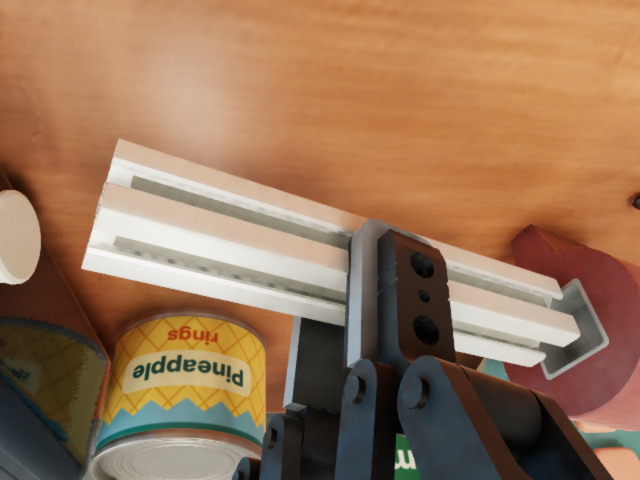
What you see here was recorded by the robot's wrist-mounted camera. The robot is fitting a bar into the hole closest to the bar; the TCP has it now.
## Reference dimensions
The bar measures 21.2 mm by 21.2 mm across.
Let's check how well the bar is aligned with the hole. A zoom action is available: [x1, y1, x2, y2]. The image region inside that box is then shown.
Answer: [350, 190, 640, 480]
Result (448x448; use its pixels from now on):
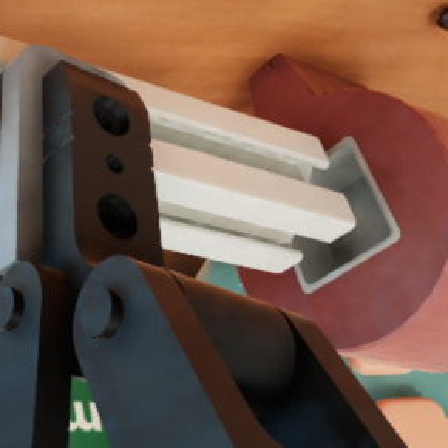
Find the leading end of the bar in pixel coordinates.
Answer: [296, 205]
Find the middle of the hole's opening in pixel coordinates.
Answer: [328, 214]
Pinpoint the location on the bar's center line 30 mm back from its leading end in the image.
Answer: [184, 174]
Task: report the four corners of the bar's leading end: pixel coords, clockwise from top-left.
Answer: [243, 188], [316, 134], [358, 225], [276, 276]
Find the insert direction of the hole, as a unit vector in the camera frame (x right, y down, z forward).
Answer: [0.88, 0.27, 0.40]
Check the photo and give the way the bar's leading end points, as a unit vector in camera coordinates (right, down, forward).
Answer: [0.88, 0.25, 0.41]
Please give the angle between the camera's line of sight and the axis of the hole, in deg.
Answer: 41°
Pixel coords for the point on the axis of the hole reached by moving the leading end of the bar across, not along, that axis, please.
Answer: [288, 202]
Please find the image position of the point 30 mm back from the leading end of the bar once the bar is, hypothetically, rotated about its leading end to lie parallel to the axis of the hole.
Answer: [183, 172]
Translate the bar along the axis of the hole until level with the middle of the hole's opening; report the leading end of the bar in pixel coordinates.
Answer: [336, 217]
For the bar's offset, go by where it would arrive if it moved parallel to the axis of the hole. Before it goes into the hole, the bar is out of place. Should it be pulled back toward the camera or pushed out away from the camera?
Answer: Pushed out
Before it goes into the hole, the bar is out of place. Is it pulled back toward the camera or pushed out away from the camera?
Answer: Pulled back
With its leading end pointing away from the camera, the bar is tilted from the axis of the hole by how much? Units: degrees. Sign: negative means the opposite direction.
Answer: 1
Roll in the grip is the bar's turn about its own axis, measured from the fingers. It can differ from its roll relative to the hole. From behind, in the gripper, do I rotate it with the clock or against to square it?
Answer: with
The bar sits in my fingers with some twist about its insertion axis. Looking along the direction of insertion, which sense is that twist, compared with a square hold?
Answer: Counterclockwise
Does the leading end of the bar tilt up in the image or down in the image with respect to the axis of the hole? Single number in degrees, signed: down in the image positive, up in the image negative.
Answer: -1
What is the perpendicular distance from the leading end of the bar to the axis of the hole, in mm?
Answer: 2.1 mm
